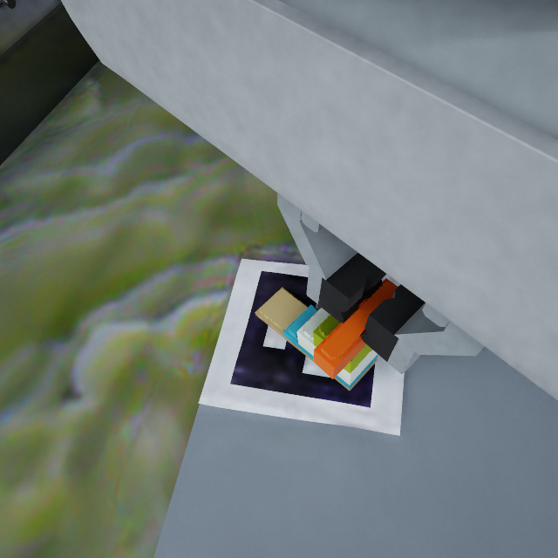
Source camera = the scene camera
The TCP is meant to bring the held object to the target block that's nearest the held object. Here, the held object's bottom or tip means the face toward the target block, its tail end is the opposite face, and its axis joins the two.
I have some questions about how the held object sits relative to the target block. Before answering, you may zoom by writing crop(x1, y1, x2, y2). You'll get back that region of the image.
crop(280, 270, 420, 410)
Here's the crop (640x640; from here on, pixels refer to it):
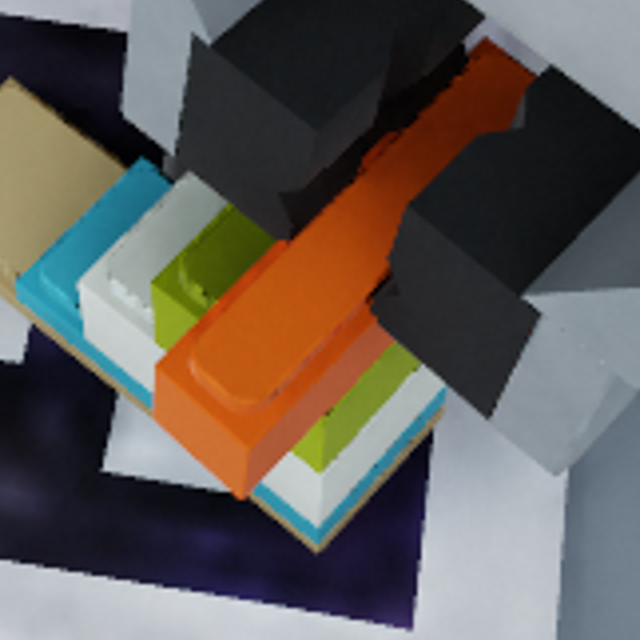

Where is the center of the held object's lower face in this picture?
(358, 293)

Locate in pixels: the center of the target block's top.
(308, 259)

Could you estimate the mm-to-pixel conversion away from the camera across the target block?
12.7

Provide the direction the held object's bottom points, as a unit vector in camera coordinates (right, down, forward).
[0.06, 0.50, 0.86]

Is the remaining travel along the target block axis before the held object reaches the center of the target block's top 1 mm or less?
No

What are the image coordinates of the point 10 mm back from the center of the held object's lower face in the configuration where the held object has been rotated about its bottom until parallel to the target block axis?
(365, 218)

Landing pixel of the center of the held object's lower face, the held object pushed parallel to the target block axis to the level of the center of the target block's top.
(355, 324)

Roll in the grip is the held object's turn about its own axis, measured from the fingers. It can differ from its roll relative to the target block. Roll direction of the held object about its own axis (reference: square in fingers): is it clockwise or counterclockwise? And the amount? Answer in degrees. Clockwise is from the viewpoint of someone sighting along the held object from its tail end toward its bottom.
0°

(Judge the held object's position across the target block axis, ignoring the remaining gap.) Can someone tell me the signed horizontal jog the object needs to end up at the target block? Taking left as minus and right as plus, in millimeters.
-3.5 mm

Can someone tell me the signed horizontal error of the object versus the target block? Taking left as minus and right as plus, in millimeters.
+3.5 mm

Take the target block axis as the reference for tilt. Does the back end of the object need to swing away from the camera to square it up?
Yes

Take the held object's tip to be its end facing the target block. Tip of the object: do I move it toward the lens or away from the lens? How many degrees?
Toward the lens, 4°

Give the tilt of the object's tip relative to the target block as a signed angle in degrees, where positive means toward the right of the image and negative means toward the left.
-3°

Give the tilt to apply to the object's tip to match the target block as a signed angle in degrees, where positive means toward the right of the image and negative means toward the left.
+3°

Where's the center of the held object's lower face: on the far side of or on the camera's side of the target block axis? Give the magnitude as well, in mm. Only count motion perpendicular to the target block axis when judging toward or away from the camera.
4.7 mm to the camera's side

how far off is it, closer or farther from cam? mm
closer, 4.7 mm

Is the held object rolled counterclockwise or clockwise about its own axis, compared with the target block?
Clockwise

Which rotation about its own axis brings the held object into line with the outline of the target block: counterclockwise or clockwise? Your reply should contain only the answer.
Counterclockwise
